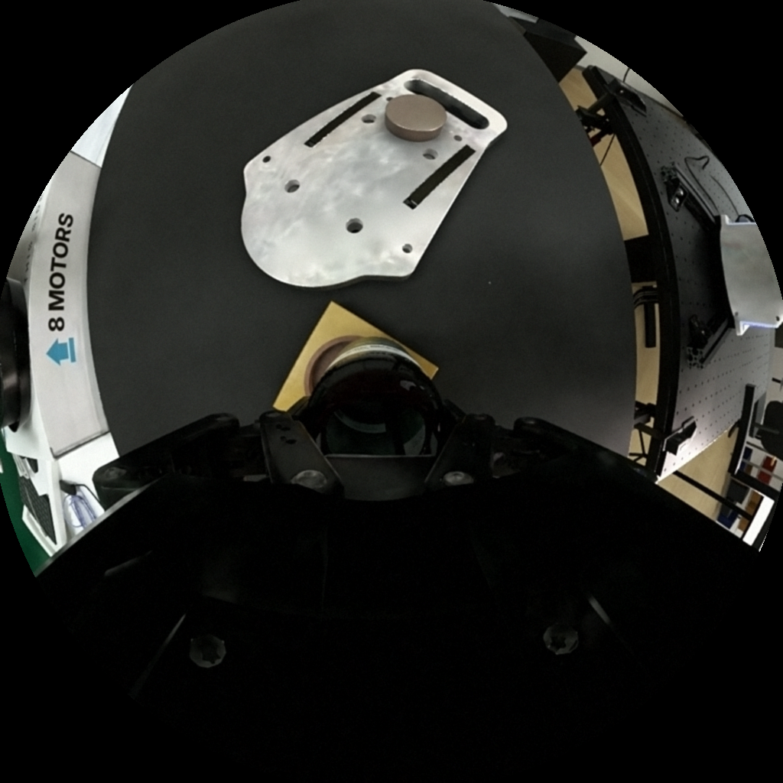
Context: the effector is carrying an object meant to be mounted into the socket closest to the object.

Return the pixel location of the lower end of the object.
[373, 378]

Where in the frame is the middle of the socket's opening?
[351, 384]

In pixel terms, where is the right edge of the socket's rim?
[395, 384]

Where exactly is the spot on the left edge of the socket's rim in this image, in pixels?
[308, 385]

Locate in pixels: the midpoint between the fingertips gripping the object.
[374, 414]

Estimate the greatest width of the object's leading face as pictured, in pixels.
81 px

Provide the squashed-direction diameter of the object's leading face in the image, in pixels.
78 px

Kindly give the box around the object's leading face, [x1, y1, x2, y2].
[333, 338, 414, 416]

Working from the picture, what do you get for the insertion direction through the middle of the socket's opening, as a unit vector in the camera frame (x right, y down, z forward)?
[-0.07, -0.21, 0.98]

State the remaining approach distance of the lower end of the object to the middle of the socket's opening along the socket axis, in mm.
Can't tell exactly when looking along the axis: probably 0 to 21 mm. A look from the side would settle it.

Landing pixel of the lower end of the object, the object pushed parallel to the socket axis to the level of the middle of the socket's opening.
[373, 377]

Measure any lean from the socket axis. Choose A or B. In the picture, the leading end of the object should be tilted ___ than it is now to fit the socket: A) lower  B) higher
A

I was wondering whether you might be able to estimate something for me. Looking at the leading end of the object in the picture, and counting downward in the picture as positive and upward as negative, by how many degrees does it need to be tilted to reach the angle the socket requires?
+5°

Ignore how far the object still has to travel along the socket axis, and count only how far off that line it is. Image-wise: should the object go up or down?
Down

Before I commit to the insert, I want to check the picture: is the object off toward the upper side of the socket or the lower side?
It's off toward the upper side in the picture.
